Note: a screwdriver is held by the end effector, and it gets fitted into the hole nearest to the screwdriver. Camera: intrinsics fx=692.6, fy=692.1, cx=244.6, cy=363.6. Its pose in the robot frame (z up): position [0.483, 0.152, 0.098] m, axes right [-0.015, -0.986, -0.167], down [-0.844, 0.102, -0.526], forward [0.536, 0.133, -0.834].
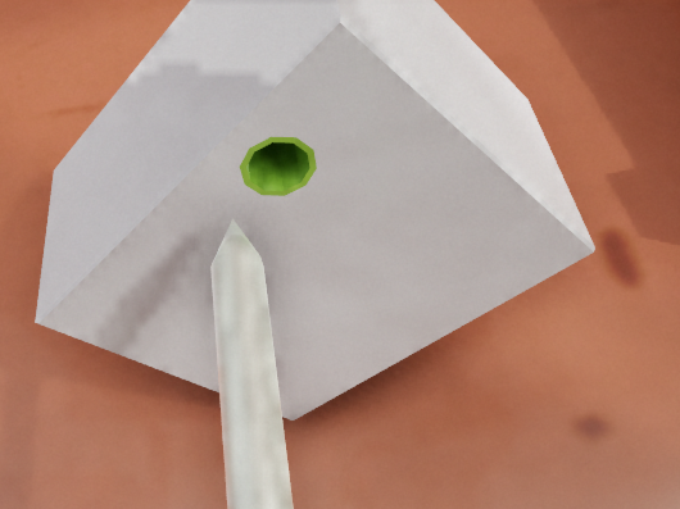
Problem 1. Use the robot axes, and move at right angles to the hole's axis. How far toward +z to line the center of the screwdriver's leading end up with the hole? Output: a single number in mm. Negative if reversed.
1.4
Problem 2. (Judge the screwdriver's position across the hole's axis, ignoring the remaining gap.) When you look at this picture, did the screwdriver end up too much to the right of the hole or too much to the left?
left
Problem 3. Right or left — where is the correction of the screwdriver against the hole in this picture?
Right
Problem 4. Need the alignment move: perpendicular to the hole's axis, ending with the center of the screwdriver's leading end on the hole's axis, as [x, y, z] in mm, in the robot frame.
[0.3, -4.9, 1.4]
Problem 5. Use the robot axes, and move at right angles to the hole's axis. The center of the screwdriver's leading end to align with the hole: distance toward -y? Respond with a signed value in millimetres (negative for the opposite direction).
4.9
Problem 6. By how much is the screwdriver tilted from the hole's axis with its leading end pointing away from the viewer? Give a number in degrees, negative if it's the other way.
0
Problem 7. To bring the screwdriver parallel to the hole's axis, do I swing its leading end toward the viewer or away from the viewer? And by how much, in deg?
0 degrees
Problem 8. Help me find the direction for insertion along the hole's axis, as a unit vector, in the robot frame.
[1.00, 0.05, 0.00]
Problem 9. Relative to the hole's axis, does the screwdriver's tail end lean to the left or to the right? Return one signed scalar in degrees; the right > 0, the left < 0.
1
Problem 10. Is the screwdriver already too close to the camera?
No
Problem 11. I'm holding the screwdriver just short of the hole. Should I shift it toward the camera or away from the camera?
I should shift it toward the camera.
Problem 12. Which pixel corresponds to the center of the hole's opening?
[278, 167]
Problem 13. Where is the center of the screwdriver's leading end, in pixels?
[232, 218]
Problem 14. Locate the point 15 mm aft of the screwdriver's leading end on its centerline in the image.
[245, 349]
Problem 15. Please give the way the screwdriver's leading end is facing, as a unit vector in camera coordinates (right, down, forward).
[-0.08, -0.84, 0.54]
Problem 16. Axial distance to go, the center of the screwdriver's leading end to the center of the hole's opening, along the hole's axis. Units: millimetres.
4.2 mm
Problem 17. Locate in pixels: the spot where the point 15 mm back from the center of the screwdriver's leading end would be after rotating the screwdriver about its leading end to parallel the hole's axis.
[242, 349]
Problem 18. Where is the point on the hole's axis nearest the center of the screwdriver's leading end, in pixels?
[282, 198]
